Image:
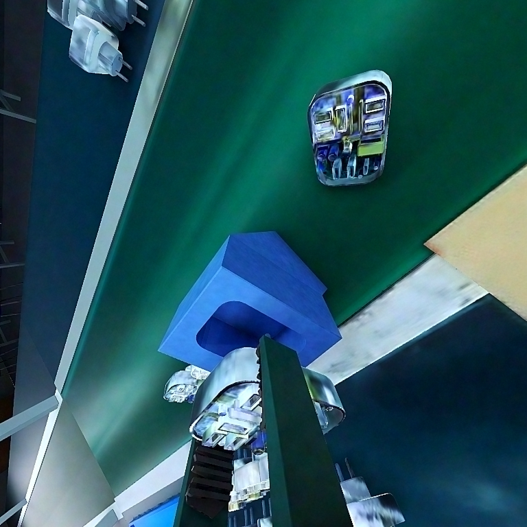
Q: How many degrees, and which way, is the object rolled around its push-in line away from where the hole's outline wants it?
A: 2° counterclockwise.
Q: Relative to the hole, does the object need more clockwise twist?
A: Yes.
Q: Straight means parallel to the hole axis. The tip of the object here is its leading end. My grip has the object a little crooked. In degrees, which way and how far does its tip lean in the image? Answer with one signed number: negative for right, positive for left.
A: 5°
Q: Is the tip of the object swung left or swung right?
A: It's swung left.
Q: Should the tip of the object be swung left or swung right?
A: It should be swung right.
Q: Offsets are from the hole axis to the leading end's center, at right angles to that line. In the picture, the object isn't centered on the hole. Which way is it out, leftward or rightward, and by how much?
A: Rightward, 6.6 mm
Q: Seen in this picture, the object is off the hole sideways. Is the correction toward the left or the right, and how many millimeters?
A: Toward the left, 6.6 mm
